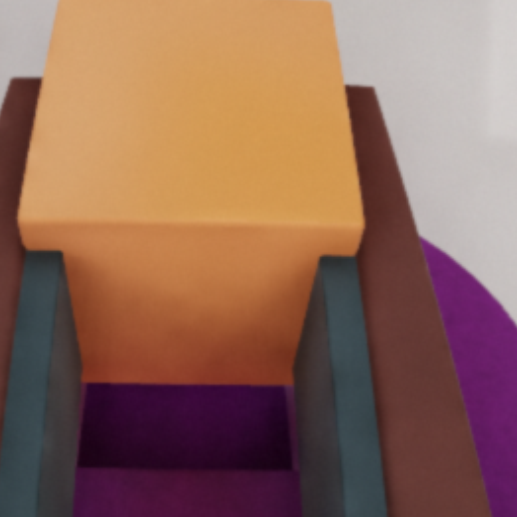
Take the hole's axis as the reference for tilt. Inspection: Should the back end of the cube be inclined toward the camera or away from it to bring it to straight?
The back end should be inclined 16° away from the camera.
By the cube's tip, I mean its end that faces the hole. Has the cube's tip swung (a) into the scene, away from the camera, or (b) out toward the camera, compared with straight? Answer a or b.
a
